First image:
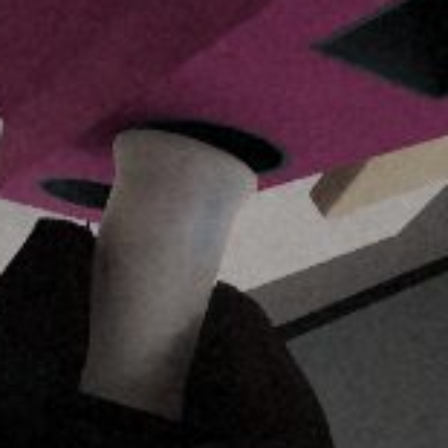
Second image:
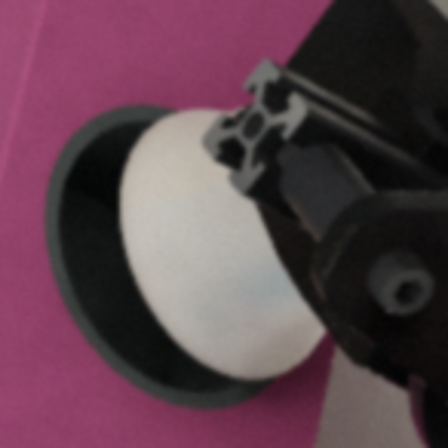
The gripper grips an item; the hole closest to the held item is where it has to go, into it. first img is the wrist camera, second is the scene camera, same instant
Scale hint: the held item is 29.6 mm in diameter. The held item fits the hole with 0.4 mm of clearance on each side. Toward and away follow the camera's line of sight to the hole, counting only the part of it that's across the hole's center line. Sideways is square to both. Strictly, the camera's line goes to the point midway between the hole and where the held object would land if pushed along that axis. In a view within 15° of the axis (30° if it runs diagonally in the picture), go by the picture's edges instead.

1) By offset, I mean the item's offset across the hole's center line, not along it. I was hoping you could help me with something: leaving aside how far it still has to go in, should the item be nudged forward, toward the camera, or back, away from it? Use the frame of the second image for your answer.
forward

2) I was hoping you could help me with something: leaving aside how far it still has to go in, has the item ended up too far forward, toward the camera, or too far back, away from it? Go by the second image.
back

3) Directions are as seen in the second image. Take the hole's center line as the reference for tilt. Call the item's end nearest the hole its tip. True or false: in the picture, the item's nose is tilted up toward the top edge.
True

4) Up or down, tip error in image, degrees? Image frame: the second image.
Up 3°

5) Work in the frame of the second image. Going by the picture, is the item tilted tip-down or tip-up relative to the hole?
tip-up

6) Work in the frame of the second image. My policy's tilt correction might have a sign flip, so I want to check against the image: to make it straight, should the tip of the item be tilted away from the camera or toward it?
The tip should be tilted away from the camera.

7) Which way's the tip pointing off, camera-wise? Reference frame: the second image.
Toward the camera.

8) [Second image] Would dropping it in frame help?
No

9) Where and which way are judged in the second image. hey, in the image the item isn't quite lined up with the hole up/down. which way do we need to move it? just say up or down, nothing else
up
